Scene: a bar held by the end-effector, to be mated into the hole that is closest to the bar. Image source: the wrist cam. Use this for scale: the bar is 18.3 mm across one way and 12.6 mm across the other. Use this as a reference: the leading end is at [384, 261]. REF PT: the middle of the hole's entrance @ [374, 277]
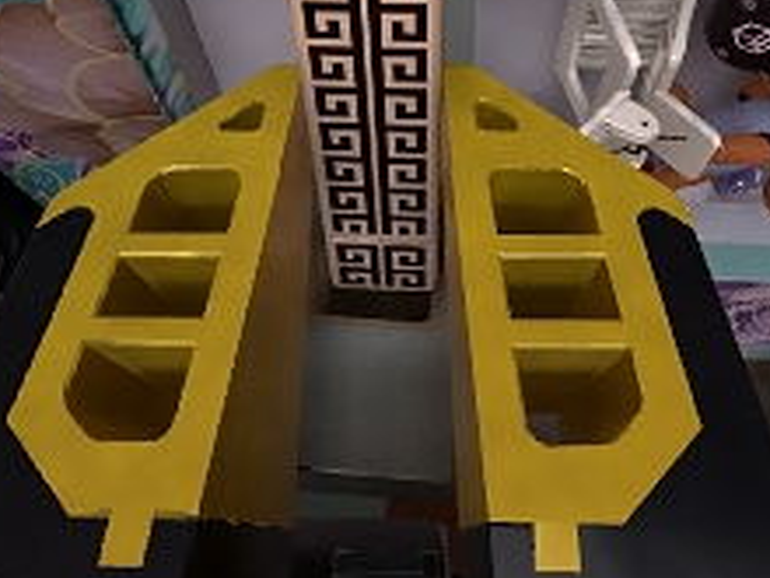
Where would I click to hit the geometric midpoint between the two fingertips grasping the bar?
[375, 81]
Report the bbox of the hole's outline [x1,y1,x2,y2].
[311, 233, 435, 323]
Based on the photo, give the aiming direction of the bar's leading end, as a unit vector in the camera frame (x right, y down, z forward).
[0.02, 0.66, 0.75]
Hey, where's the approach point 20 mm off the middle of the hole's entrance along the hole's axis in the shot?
[369, 237]
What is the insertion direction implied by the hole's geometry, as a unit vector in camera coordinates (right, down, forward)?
[0.02, 0.48, 0.87]
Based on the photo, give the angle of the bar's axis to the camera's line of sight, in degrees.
32 deg
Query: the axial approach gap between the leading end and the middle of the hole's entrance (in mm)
3.2 mm
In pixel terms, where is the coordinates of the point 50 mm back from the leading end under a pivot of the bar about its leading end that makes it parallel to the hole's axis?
[371, 130]
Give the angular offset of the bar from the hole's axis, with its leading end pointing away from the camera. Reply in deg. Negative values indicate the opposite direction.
-12
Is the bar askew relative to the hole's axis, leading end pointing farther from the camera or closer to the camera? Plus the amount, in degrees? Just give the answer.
Closer, 12 deg
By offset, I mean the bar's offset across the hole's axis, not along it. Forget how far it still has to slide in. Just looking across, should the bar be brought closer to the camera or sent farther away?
closer
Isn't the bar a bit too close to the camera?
No
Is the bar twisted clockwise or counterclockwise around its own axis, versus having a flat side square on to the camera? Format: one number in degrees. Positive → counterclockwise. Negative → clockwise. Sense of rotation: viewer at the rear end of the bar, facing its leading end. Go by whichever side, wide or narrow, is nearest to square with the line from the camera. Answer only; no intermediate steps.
-7
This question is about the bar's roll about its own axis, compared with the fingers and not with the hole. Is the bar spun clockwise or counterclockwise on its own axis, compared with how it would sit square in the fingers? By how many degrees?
Clockwise, 2 deg
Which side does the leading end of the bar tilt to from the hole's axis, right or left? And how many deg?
Left, 1 deg
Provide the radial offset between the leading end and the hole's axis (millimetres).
2.6 mm
